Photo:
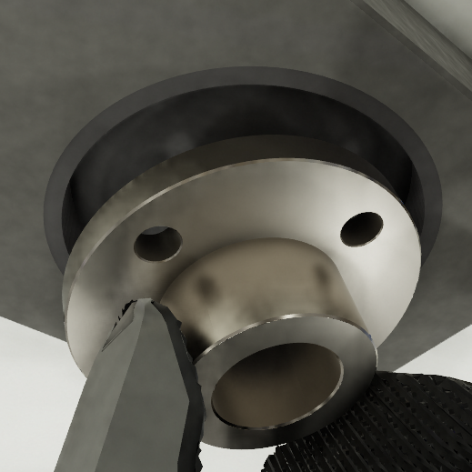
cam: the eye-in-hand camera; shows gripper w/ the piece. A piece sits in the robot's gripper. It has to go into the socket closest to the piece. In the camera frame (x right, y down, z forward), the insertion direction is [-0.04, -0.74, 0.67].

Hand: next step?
Swing the piece's rear end 11.9 degrees left and 3.9 degrees away from the camera, pivoting on its leading end. Then push it straight in.
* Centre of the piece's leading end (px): (241, 283)
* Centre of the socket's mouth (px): (244, 237)
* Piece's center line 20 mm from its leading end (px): (275, 379)
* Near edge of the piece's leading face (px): (230, 137)
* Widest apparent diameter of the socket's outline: 363 px
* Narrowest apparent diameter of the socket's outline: 256 px
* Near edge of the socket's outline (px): (237, 84)
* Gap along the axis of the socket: 10.8 mm
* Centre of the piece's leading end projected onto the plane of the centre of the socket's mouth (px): (239, 235)
